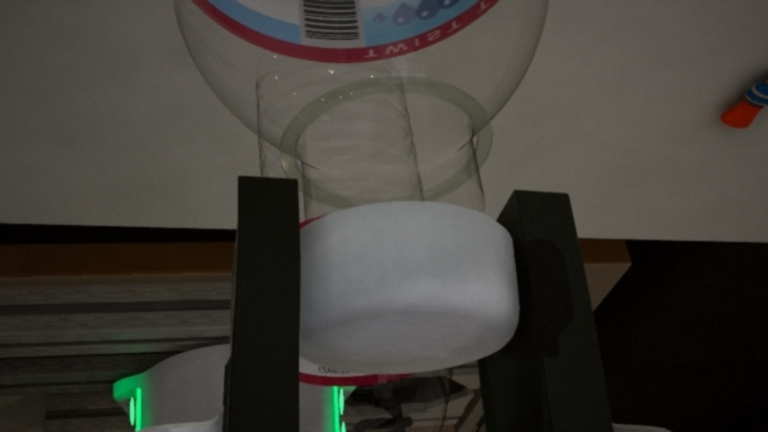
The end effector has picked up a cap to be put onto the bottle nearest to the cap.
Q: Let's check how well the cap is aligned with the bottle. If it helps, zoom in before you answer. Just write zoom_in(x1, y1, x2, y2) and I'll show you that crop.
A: zoom_in(220, 90, 550, 420)
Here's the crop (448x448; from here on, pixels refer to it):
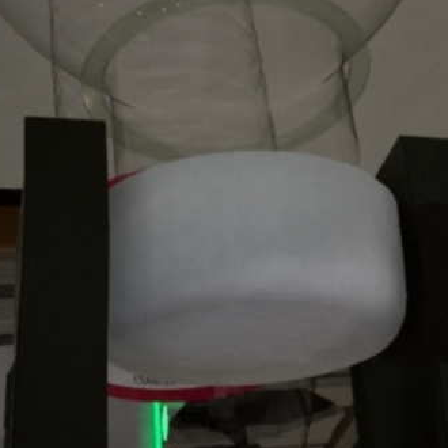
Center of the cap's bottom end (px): [240, 222]
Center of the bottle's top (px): [238, 174]
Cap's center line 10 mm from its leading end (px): [246, 327]
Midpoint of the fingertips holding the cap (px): [235, 188]
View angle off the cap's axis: 65.6 degrees
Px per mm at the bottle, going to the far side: 5.9
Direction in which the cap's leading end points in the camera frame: [-0.05, -0.89, 0.46]
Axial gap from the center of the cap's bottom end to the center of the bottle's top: 3.8 mm
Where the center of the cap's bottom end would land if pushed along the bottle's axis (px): [235, 186]
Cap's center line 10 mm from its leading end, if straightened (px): [253, 322]

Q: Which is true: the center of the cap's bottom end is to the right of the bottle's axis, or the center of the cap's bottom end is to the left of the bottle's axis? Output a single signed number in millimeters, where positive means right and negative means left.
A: -0.4

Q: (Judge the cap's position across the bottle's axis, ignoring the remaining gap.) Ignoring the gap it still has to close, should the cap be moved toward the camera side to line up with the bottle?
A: Yes

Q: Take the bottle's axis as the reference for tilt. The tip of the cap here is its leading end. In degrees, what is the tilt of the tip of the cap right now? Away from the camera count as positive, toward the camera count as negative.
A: -5.5°

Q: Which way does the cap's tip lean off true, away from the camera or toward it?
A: Toward

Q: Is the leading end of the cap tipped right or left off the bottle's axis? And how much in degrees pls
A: 3.3 degrees right

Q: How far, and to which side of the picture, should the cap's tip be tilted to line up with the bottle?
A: 3.3° to the left
